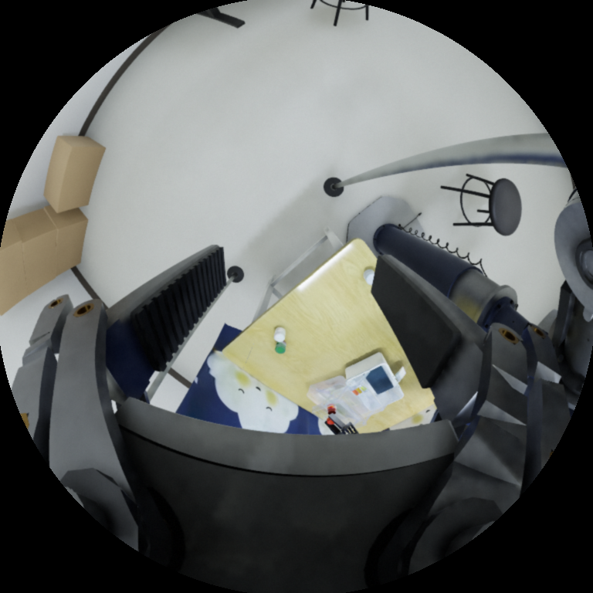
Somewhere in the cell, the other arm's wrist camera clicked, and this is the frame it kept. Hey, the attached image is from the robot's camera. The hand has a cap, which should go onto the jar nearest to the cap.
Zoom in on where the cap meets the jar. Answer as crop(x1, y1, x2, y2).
crop(280, 360, 380, 460)
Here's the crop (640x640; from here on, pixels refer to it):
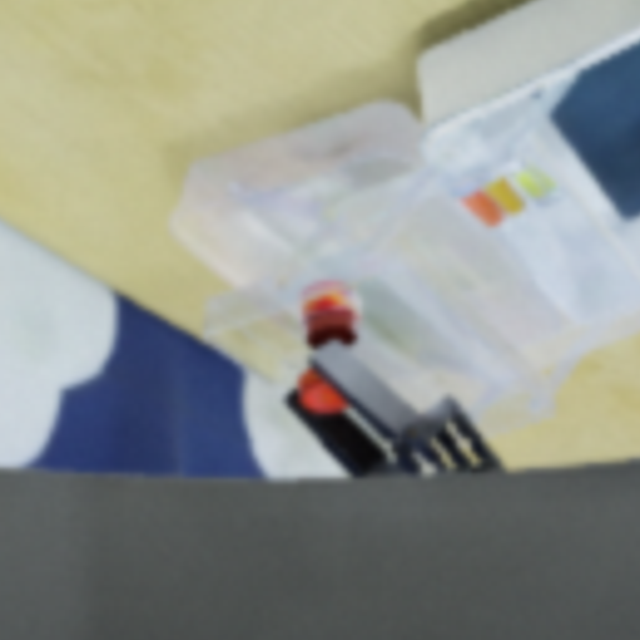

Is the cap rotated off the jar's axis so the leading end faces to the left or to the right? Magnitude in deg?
1 degree left

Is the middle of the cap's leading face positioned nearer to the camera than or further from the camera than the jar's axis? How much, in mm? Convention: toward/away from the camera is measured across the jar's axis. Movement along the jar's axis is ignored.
Unclear from this view: probably between 1 mm further and 25 mm further. I'd look again from closer, or from another side.

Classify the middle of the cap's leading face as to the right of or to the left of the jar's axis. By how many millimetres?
Can't tell exactly from this view: somewhere between 12 mm left and 1 mm left. A closer look or another angle would help.

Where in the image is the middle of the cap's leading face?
(328, 380)

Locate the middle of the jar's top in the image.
(331, 338)

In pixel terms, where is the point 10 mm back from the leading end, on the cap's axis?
(330, 395)

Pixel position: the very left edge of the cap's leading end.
(297, 383)

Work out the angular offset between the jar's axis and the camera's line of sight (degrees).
60

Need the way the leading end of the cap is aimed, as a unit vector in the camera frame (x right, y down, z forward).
[0.03, -0.41, 0.91]

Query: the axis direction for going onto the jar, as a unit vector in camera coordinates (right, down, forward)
[0.04, -0.46, 0.89]

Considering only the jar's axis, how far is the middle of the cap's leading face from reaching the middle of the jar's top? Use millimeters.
Unclear from this far: probably 0 to 30 mm. A closer look would help.

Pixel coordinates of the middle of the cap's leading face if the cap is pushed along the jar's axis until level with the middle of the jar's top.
(326, 352)
